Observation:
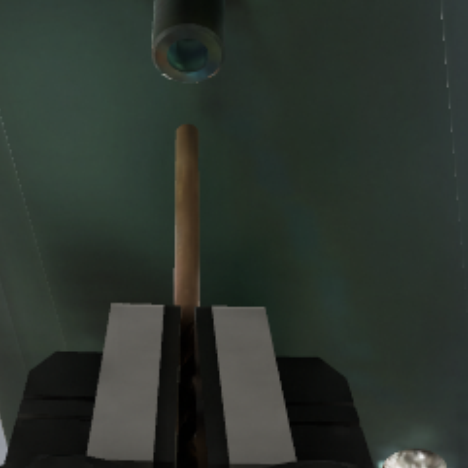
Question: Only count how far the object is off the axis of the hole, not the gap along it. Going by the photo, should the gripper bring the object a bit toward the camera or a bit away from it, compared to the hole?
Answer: A bit toward the camera, 8.1 mm.
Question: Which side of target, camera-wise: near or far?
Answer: Far.
